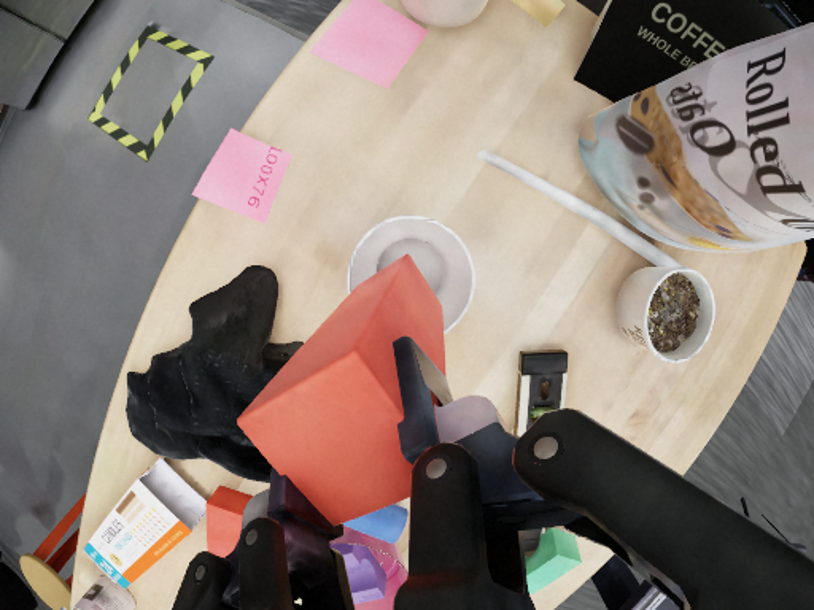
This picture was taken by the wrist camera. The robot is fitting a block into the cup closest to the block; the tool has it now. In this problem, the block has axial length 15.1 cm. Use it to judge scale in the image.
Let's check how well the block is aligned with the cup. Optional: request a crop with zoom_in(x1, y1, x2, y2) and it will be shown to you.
zoom_in(270, 150, 540, 420)
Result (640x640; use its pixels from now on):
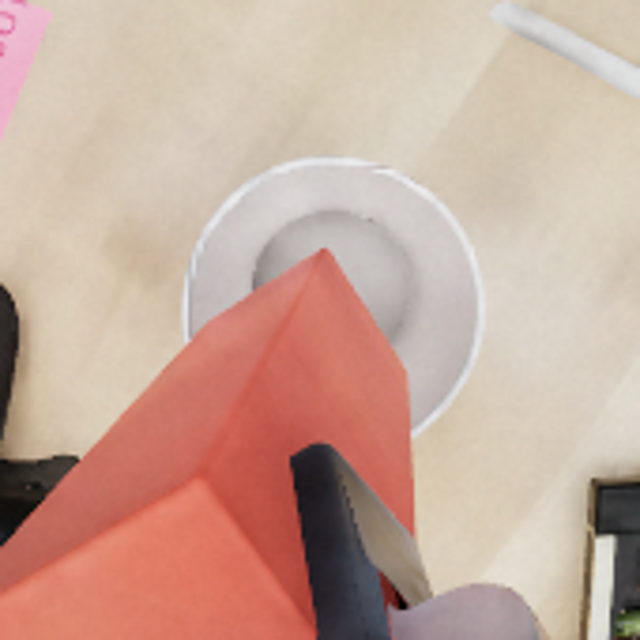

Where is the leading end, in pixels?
(307, 348)

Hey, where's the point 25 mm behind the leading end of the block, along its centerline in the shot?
(296, 374)

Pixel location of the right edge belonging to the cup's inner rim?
(477, 311)

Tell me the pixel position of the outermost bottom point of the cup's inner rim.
(331, 454)

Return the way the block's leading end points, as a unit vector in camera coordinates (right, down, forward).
[0.07, -0.25, 0.97]

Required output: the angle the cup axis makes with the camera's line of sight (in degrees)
4.5

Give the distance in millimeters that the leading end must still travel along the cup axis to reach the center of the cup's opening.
Unclear from nearly end-on: about 0 to 20 mm. A look from the side would settle it.

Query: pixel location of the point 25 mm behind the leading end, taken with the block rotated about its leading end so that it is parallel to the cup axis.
(304, 361)

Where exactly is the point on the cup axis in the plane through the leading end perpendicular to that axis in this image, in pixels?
(332, 315)

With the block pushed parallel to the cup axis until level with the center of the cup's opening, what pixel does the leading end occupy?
(308, 341)

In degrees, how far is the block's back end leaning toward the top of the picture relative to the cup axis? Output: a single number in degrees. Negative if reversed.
-6.6

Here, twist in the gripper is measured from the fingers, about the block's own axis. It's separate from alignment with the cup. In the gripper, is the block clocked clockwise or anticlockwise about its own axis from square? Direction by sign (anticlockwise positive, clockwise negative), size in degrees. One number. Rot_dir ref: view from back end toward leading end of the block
+0.7

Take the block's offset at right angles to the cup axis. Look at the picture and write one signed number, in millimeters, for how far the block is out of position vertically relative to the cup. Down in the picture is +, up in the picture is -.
+8 mm

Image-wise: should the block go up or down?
Up
